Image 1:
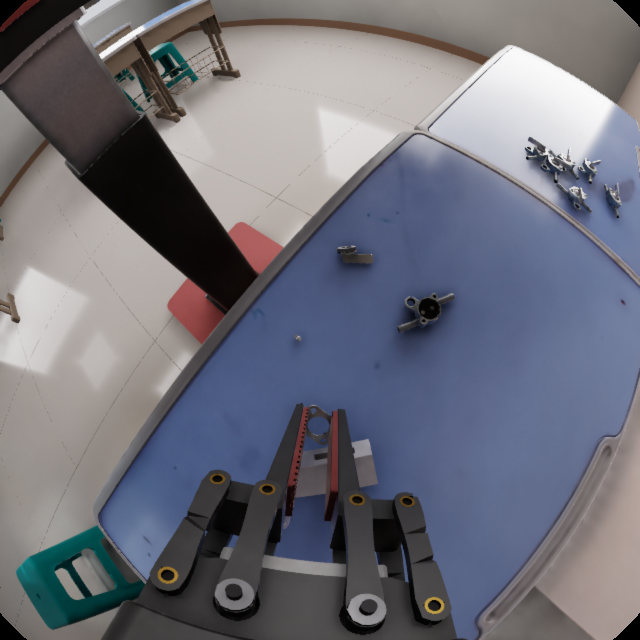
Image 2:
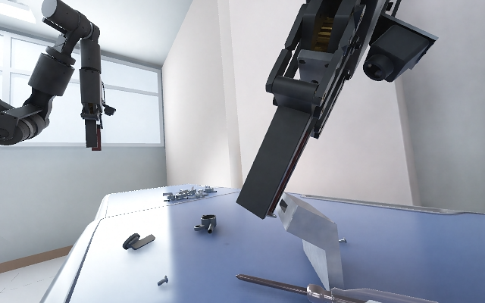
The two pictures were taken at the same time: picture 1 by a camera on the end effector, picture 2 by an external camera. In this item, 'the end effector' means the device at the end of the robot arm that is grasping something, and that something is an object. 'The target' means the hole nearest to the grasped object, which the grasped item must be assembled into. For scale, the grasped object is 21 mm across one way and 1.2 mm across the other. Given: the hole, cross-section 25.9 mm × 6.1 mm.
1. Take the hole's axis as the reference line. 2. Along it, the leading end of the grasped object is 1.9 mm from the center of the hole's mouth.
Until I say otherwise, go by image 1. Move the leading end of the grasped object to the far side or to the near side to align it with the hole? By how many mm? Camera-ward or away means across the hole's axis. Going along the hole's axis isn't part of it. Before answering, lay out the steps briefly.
Image 1: leading end at [324, 444], hole at [334, 454]
Image 2: leading end at [276, 217], hole at [283, 204]
Let g be the gap along the axis, d the offset away from image 1's camera, and s the offset to the right in image 1
s ≈ -4.0 mm
In image 1 it looks 7.6 mm out along the axis: 0.8 g + 0.6 d + 0.01 s = 7.6
In image 2 it looks 10.1 mm across the axis (down is positive): 1.0 d + 0.01 s = 10.1
Solving: g = 1.9 mm, d = 10.1 mm
Answer: near side, 10.1 mm
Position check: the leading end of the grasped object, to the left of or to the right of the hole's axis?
left
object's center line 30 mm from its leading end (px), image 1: [312, 405]
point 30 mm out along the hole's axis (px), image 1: [322, 414]
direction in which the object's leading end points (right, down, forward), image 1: [0.26, 0.95, 0.18]
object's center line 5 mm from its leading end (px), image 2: [270, 214]
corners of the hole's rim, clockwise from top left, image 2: [281, 198], [287, 205], [284, 213], [279, 204]
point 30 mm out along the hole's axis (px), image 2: [248, 188]
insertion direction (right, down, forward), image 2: [0.90, 0.42, -0.09]
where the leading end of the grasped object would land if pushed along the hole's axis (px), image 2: [279, 218]
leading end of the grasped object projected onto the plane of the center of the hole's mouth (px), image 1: [325, 446]
